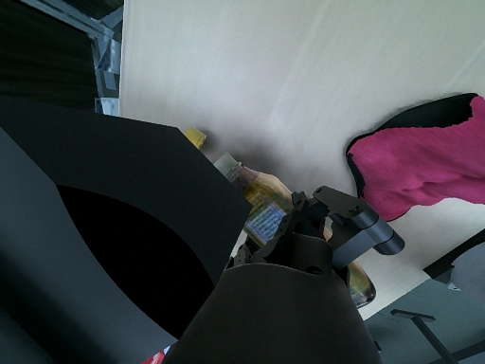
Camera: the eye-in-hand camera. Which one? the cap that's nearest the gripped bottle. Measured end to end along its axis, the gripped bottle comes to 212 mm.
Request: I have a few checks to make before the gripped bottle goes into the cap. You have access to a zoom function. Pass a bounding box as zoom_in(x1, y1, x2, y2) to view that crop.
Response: zoom_in(170, 100, 290, 220)
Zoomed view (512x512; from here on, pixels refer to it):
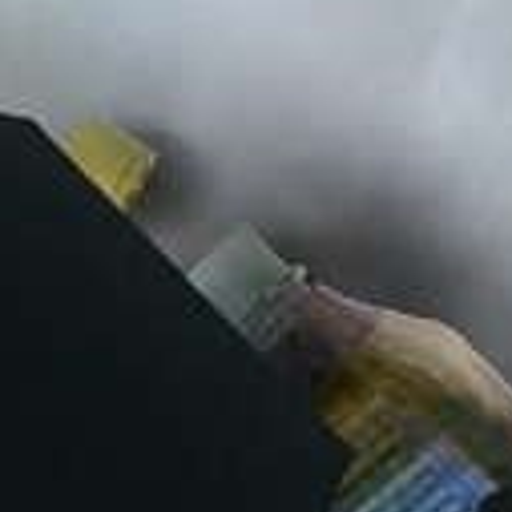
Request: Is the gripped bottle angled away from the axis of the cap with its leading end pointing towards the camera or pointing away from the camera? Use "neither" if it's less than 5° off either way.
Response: away
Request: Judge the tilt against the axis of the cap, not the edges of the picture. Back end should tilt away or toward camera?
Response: away
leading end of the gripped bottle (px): [213, 259]
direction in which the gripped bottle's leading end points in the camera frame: [-0.70, -0.71, -0.01]
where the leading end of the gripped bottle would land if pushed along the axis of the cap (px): [123, 205]
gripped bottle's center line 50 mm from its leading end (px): [342, 389]
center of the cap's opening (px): [128, 201]
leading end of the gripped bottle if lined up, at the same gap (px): [213, 253]
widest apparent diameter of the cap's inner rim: 93 px
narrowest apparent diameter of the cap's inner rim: 7 px
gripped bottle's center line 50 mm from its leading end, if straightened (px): [362, 348]
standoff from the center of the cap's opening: 27 mm
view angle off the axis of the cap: 86°
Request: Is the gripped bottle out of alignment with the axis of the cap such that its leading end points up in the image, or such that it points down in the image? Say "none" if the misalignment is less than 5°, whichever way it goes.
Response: up
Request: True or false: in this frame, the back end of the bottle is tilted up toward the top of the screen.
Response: False
